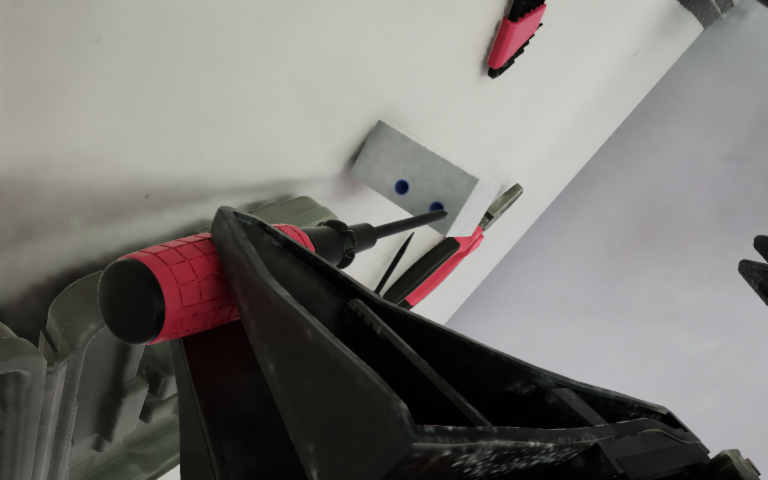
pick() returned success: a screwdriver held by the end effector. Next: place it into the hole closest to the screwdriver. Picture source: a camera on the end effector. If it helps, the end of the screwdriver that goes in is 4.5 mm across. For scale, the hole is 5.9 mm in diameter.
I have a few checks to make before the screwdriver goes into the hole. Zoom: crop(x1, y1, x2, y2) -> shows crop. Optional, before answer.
crop(400, 150, 500, 250)
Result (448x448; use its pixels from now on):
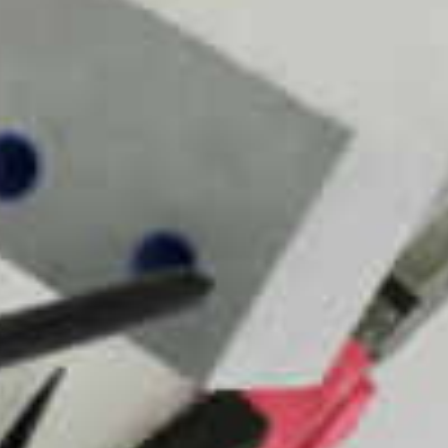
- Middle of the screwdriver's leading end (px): (207,283)
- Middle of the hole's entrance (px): (164,266)
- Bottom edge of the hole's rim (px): (161,297)
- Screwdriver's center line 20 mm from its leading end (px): (116,309)
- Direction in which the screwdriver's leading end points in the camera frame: [0.49, -0.15, 0.86]
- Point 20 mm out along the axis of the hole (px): (95,259)
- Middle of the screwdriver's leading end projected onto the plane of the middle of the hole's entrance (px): (220,284)
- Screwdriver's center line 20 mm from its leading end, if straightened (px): (140,278)

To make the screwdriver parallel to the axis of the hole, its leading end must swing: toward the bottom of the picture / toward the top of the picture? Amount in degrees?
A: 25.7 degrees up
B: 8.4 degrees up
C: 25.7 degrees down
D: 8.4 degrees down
D

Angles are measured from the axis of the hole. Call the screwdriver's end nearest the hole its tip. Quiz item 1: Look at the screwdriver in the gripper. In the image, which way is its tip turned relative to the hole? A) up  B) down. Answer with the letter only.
A

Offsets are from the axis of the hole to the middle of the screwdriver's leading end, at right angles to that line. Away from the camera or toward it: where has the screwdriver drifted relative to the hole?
Toward it

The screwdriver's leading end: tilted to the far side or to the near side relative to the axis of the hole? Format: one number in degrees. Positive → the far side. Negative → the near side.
-6.0
